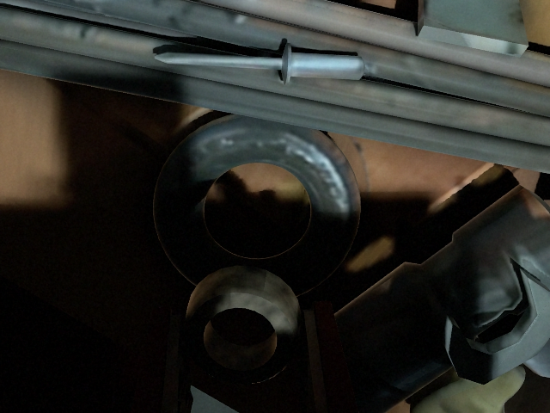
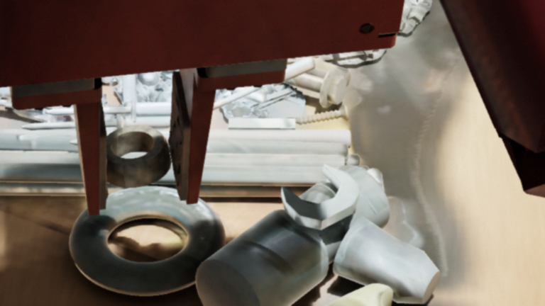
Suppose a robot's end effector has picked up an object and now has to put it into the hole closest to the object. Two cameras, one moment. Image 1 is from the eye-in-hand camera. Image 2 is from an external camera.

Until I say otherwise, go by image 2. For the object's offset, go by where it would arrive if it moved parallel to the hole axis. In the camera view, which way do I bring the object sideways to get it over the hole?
To the right
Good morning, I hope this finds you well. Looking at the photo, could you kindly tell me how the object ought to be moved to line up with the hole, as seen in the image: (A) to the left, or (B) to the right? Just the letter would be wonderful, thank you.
B
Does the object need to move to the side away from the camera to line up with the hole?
Yes
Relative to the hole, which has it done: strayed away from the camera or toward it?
toward
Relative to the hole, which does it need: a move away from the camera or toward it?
away
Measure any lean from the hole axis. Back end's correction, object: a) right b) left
a
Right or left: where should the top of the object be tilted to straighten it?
right
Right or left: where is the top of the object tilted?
left
